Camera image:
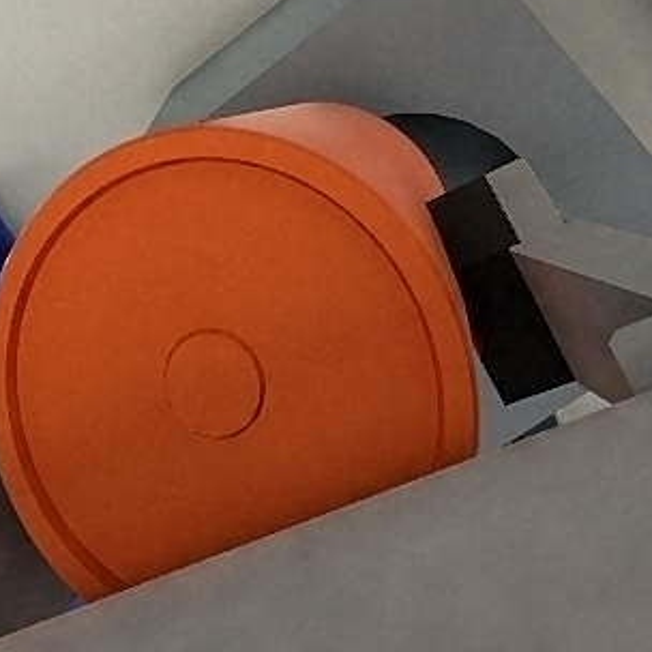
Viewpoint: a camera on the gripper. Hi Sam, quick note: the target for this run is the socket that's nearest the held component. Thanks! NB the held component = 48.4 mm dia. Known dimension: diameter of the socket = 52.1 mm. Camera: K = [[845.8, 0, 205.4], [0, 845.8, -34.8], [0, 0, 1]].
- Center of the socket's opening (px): (416, 238)
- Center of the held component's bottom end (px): (322, 229)
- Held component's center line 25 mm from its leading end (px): (304, 255)
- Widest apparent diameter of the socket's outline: 268 px
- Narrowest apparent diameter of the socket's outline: 245 px
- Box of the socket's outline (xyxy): [286, 112, 553, 359]
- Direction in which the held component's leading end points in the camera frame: [0.25, 0.13, 0.96]
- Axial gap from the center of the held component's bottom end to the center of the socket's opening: 9.7 mm
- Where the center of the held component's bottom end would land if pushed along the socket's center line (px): (322, 208)
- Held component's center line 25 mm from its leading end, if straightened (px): (323, 297)
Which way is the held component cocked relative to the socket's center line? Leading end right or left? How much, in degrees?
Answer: 5.1° right
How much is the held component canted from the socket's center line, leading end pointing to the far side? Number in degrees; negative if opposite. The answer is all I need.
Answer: 16.3
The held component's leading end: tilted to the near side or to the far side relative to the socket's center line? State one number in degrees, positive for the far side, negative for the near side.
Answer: 16.3
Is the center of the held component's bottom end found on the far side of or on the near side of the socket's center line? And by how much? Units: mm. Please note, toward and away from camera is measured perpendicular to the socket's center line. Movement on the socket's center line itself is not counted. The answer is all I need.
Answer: 8.1 mm to the near side
